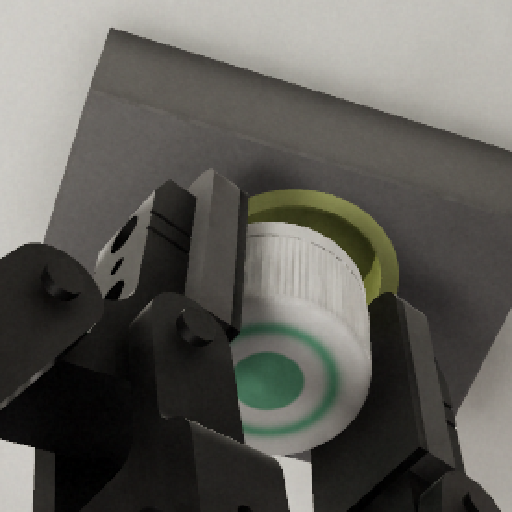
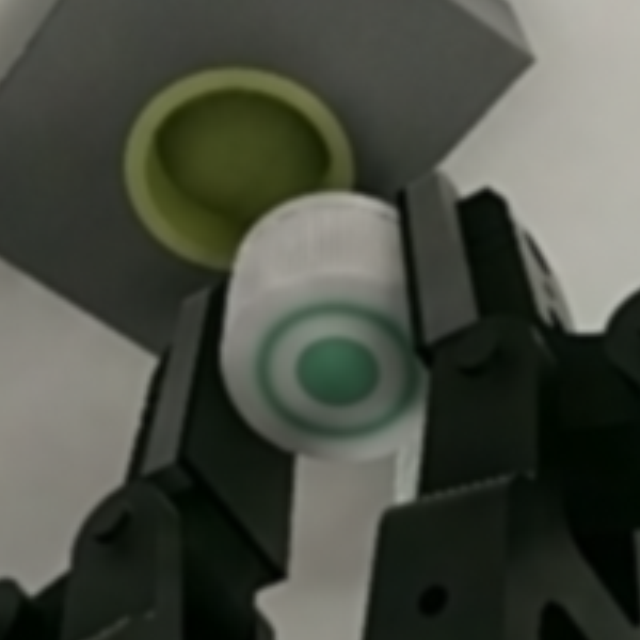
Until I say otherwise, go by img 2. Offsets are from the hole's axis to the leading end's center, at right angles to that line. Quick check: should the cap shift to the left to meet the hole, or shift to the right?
It should shift to the left.
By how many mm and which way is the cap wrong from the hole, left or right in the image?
16.5 mm right
